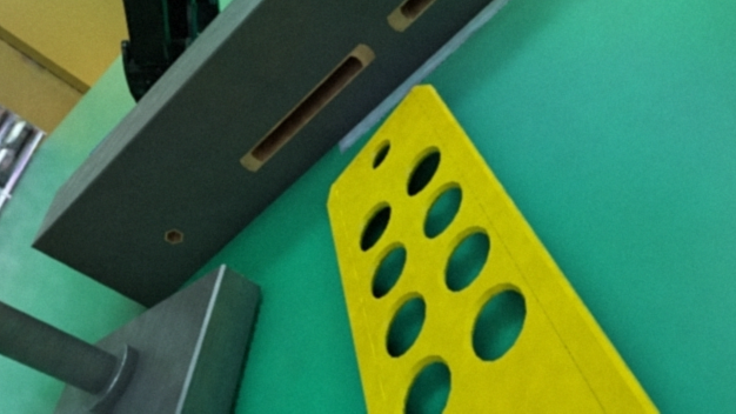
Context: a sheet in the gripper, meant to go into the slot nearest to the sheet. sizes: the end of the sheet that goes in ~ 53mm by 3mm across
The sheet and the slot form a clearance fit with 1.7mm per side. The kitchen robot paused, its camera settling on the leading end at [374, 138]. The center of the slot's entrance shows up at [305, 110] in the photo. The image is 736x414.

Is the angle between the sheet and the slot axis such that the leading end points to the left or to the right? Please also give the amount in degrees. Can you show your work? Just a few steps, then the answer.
Leading end at [374, 138]
50 mm back along its center line: [404, 215]
If it were straight, that would be at [395, 234]
The difference has a component of 10.9 px to the right
At about 3.7 px/mm, that's 10.9 / 3.7 = 2.9 mm
Its back end leans asin(2.9 / 50) = 3° that way, so its leading end points to the left
Answer: 3 deg left

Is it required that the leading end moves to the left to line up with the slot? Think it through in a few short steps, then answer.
Leading end at [374, 138], slot at [305, 110]
Gap along the axis ≈ 30.3 mm
Pushed straight in, it lands at [365, 95]
Its miss has a component of 61.7 px to the right
Scale that way ≈ 2.7 px/mm
Offset = 61.7 / 2.7 = 22.9 mm
Answer: Yes

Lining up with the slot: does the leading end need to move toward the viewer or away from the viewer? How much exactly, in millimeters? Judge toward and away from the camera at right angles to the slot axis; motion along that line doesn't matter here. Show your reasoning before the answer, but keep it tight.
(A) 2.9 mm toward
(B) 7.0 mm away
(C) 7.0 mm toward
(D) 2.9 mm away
Leading end at [374, 138], slot at [305, 110]
Gap along the axis ≈ 30.3 mm
Pushed straight in, it lands at [365, 95]
Its miss has a component of 6.8 px toward the viewer
Scale that way ≈ 2.38 px/mm
Offset = 6.8 / 2.38 = 2.9 mm
Answer: D

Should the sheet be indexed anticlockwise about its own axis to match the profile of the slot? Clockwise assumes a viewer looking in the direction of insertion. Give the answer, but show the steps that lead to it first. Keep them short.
Across its leading end, its midline runs from [332, 189] to [419, 85]
Matched to the slot, that would run from [327, 186] to [424, 89]
So it's rolled about 6° anticlockwise
Answer: No

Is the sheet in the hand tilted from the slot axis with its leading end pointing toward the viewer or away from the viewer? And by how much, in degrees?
7 deg away

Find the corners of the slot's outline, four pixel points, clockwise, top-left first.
[248, 153], [352, 53], [365, 64], [261, 163]

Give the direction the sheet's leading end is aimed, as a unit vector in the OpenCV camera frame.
[-0.17, -0.44, 0.88]

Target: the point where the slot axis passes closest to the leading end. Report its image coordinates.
[307, 154]
